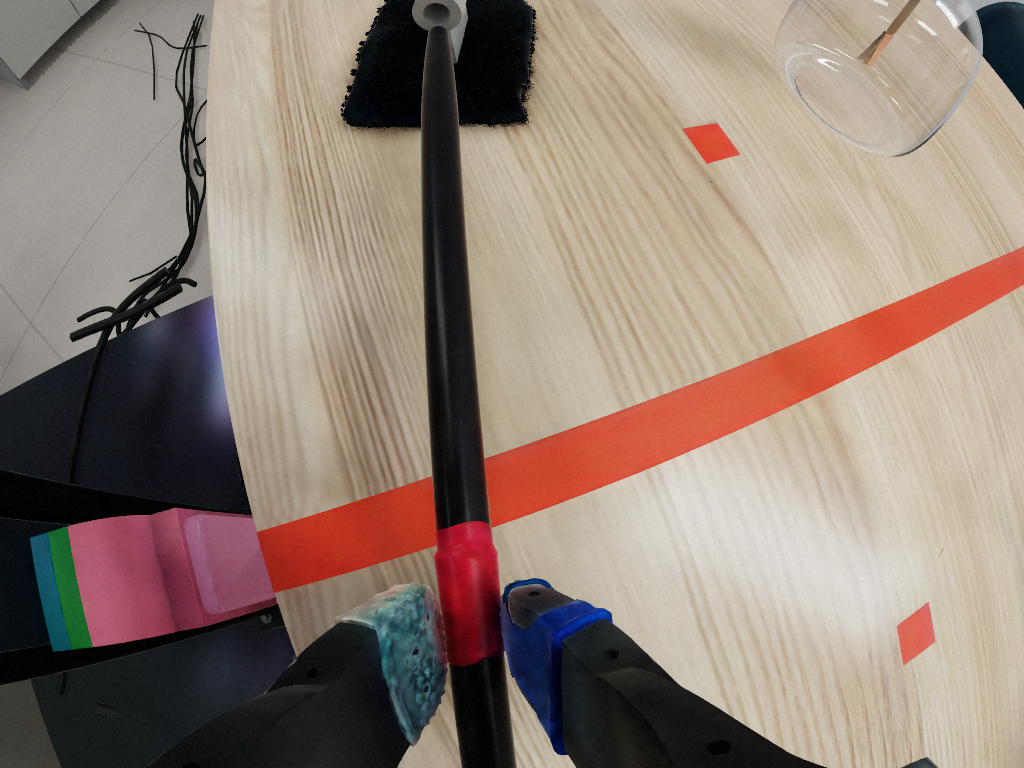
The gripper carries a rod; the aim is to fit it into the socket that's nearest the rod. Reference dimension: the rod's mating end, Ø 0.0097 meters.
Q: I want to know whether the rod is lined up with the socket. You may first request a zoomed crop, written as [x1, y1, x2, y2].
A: [380, 0, 490, 110]
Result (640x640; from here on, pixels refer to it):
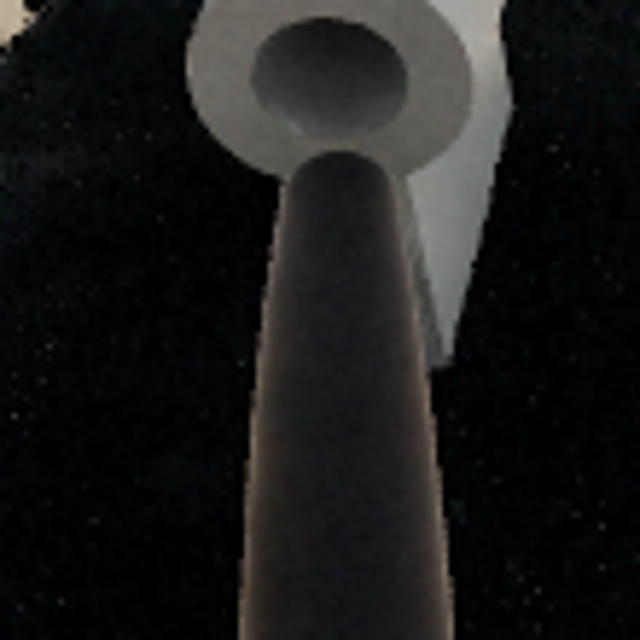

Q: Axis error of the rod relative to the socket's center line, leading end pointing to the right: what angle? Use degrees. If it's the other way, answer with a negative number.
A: -9

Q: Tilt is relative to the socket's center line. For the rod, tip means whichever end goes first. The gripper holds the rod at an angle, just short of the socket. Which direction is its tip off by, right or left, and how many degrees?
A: Left, 9 degrees

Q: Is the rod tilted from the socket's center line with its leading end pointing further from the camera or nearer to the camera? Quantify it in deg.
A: further, 6°

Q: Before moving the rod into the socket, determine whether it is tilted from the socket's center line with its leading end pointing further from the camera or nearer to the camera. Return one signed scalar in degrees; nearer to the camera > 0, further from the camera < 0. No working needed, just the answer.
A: -6

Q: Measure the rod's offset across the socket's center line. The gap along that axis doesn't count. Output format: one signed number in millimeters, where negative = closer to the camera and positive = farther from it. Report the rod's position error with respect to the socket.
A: 1.8

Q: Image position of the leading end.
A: [338, 179]

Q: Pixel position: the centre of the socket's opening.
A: [329, 80]

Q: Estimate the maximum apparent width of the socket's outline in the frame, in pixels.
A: 158 px

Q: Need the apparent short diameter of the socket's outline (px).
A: 121 px

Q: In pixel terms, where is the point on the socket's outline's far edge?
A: [310, 137]

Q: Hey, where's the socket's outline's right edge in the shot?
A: [406, 99]

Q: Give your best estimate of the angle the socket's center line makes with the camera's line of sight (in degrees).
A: 35°

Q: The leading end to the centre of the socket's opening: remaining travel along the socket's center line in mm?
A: 8.6 mm

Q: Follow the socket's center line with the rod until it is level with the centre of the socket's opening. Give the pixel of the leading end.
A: [360, 109]

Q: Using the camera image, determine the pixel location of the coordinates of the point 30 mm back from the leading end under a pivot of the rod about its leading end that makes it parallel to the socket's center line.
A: [251, 460]

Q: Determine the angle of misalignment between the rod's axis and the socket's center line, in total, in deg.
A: 11°
